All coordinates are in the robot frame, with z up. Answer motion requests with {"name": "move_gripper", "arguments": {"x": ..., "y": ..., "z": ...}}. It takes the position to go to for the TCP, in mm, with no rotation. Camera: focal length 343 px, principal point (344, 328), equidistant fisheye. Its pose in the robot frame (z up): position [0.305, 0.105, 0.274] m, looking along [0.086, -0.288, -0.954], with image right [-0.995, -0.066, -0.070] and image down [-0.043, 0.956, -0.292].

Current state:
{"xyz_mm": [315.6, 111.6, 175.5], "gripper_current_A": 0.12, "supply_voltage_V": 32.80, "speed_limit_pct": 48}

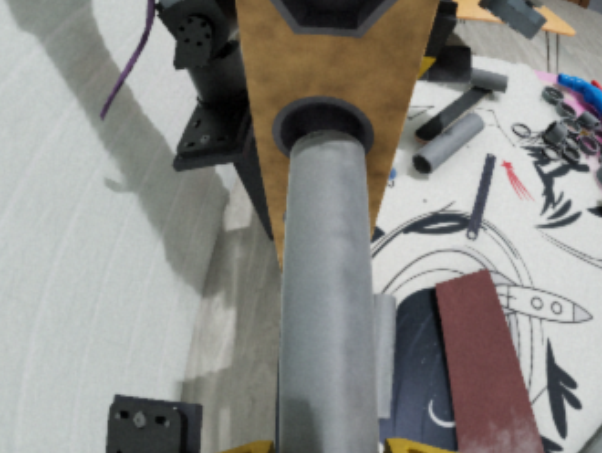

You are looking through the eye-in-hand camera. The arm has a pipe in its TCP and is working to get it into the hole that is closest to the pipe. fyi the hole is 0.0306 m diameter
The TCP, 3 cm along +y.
{"name": "move_gripper", "arguments": {"x": 315.6, "y": 141.6, "z": 175.5}}

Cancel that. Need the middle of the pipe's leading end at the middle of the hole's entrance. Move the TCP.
{"name": "move_gripper", "arguments": {"x": 317.3, "y": 106.8, "z": 181.0}}

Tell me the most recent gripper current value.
0.12 A
